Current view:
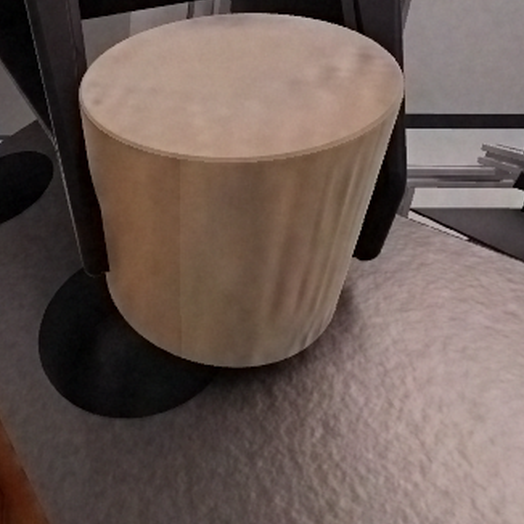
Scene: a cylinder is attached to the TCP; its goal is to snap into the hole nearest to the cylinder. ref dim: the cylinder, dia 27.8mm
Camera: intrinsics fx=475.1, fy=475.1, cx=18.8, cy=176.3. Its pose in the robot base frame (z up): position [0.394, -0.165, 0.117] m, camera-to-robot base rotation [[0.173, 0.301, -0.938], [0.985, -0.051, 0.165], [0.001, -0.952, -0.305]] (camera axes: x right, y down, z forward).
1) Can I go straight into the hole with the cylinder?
No. Tilt the cylinder's back end 12° to the left and 5° away from the viewer, pivoting on its leading end. Shift the cylinder 12.9 mm to the left and 0.6 mm away from the viewer. Then push it straight in.
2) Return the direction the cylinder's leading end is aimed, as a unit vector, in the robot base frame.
[-0.30, 0.27, -0.92]
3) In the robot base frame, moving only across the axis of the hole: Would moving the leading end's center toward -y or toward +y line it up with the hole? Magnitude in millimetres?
11.3 mm -y
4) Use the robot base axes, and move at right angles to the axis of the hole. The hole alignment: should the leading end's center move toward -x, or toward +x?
-x
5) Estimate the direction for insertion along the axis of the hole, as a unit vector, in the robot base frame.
[-0.17, 0.44, -0.88]
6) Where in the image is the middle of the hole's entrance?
(129, 319)
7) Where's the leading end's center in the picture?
(212, 271)
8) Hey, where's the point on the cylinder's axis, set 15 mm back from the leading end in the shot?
(216, 185)
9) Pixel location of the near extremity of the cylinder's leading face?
(258, 368)
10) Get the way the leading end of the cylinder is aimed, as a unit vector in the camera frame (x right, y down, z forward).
[0.21, 0.77, 0.60]
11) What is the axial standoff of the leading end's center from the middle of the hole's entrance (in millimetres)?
5.1
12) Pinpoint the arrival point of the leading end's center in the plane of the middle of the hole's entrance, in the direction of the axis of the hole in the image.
(219, 295)
